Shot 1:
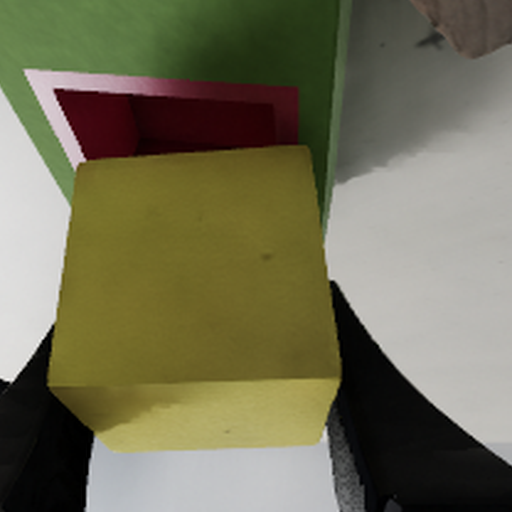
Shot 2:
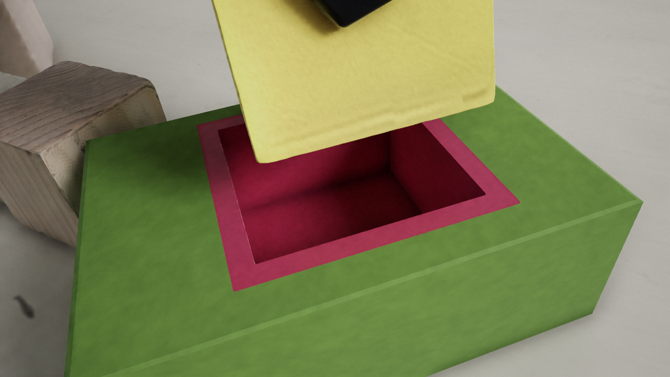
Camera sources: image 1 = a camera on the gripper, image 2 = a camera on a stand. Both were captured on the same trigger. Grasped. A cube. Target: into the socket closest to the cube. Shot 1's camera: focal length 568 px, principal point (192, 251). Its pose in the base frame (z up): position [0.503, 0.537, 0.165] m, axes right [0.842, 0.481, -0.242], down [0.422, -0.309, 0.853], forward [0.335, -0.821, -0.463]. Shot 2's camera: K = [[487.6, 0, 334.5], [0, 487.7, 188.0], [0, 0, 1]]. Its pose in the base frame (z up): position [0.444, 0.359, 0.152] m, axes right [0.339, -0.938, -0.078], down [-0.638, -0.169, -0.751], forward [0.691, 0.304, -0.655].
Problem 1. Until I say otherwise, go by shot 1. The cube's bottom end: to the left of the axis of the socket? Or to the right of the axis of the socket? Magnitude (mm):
right, 11.3 mm
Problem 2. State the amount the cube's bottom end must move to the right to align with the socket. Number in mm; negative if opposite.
-11.3
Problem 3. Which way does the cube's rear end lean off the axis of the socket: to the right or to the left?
right
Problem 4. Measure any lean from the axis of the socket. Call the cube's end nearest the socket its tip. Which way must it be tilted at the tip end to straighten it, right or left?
right
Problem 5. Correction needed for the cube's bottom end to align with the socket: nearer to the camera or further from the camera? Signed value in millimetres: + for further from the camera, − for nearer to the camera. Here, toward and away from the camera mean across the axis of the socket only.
-4.1
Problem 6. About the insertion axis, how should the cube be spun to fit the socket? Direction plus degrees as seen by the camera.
CCW 2°
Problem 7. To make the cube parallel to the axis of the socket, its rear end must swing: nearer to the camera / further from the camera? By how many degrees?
further, 6°
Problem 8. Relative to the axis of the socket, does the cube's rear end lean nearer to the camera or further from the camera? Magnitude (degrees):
nearer, 6°
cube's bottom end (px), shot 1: (201, 219)
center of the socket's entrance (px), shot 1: (176, 169)
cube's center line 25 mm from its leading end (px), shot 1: (202, 293)
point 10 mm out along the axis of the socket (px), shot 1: (168, 196)
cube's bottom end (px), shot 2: (347, 102)
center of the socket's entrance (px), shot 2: (336, 158)
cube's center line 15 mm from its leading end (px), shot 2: (338, 50)
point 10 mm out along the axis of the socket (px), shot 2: (333, 129)
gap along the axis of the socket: 11.6 mm
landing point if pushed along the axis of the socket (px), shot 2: (349, 135)
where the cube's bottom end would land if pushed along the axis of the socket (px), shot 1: (210, 187)
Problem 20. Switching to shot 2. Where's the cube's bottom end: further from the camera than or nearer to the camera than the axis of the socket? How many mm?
further, 11.1 mm
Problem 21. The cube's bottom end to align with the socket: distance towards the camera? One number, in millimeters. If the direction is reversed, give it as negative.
+11.1
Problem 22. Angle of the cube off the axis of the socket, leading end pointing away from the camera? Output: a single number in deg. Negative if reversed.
-14
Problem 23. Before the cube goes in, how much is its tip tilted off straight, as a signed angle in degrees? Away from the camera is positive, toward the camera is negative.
-14°
